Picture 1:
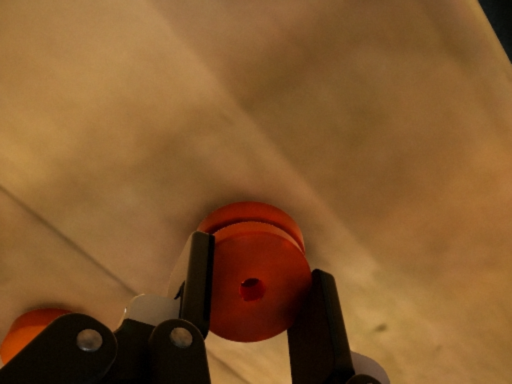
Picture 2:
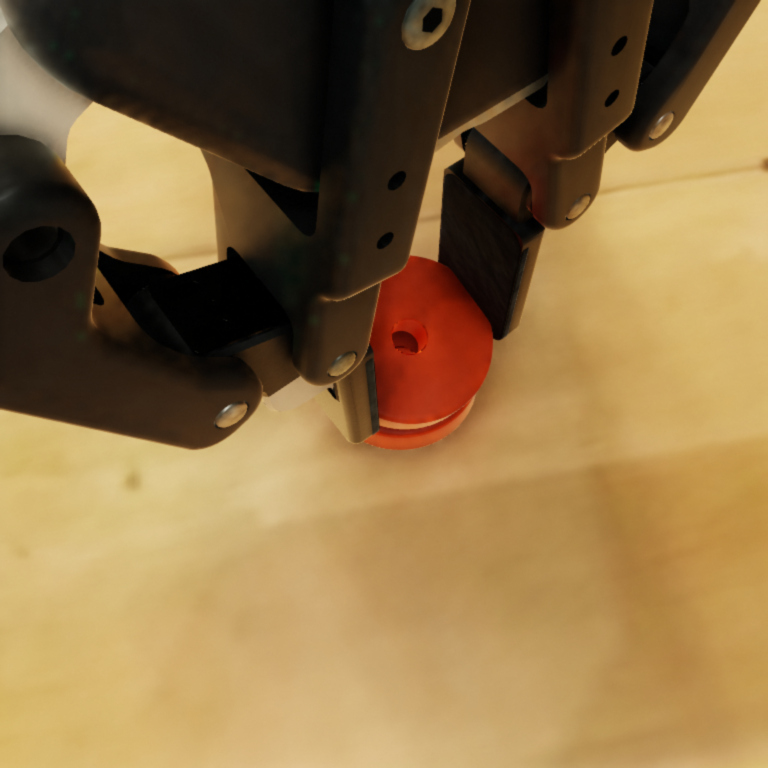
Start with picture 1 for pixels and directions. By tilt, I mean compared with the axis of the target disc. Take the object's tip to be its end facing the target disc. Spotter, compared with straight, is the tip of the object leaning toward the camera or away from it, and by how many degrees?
Away from the camera, 15°
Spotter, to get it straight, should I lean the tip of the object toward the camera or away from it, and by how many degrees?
Toward the camera, 15°
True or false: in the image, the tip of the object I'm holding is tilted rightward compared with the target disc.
False
